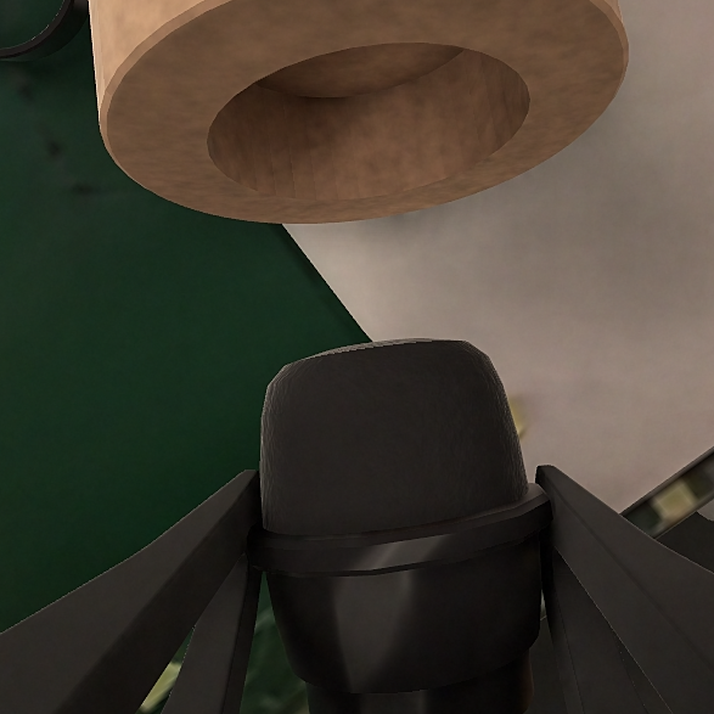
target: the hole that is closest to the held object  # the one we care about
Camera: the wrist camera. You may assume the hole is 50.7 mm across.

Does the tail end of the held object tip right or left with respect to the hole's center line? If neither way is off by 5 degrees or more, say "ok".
ok
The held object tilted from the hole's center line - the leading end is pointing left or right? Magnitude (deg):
Right, 1 degree
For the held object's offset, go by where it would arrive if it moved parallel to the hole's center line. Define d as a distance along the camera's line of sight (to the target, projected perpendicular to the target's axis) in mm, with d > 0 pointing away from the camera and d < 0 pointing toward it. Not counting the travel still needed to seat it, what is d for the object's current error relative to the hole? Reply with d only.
16
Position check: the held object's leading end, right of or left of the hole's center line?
Left
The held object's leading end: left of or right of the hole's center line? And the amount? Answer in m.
Left, 0.005 m
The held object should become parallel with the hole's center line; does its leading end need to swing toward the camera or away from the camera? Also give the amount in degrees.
Away, 1 degree
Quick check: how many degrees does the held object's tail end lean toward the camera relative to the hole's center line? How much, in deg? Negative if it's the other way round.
-1
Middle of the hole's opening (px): [370, 140]
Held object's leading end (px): [375, 345]
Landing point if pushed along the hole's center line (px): [350, 182]
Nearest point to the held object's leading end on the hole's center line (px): [400, 327]
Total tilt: 2 degrees
